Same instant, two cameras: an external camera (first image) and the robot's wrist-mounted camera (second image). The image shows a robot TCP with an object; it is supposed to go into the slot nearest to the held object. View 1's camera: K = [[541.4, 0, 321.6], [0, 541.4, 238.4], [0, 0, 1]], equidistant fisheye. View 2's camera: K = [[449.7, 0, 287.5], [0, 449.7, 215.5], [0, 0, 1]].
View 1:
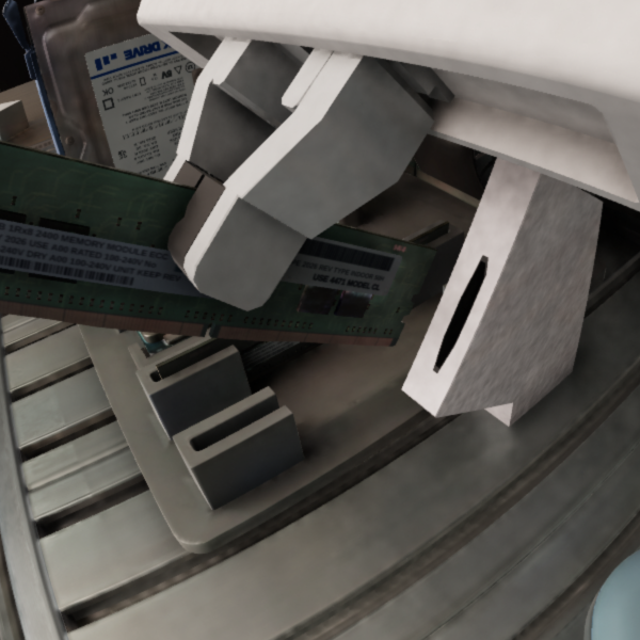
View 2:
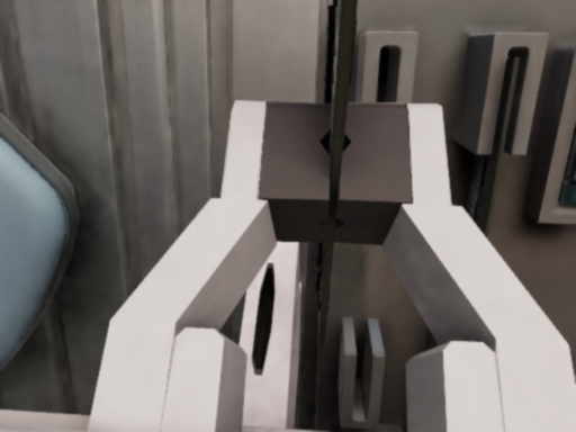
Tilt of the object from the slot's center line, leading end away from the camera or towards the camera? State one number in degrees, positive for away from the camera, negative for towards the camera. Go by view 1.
0.7
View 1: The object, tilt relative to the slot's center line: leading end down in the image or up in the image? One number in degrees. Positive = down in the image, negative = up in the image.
1.9
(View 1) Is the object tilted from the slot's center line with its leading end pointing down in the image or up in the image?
Down
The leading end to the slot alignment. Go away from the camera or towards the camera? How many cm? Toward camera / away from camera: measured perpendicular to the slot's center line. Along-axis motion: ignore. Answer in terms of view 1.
1.58 cm towards
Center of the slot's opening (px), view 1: [460, 316]
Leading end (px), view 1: [414, 298]
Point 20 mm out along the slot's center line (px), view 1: [412, 313]
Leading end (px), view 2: [321, 307]
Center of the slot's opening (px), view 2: [264, 314]
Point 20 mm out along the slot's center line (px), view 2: [259, 279]
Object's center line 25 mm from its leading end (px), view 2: [324, 264]
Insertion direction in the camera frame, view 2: [0.03, 0.62, 0.79]
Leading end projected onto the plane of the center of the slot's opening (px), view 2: [321, 309]
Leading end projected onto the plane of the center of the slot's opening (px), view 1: [416, 298]
